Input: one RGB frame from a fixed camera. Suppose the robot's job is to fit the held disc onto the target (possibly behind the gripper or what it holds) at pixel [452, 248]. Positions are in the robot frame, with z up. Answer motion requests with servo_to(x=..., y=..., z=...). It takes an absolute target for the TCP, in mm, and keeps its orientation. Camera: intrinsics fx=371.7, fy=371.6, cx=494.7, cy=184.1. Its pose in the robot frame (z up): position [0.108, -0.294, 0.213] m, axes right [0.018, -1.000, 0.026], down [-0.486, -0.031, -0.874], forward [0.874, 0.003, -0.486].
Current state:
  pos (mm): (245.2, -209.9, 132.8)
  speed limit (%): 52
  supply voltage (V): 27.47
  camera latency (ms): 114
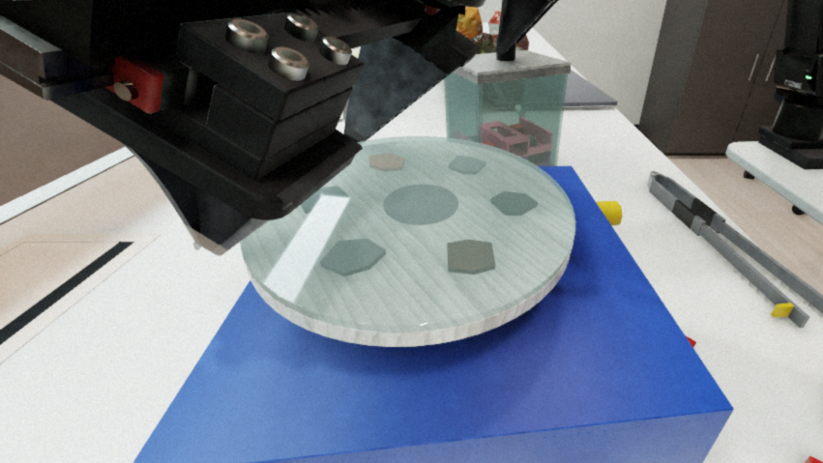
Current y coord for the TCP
-209.9

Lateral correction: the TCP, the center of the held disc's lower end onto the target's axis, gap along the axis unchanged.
servo_to(x=256.1, y=-220.4, z=132.8)

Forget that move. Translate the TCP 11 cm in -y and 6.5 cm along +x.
servo_to(x=310.2, y=-319.9, z=132.8)

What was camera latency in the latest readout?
114 ms
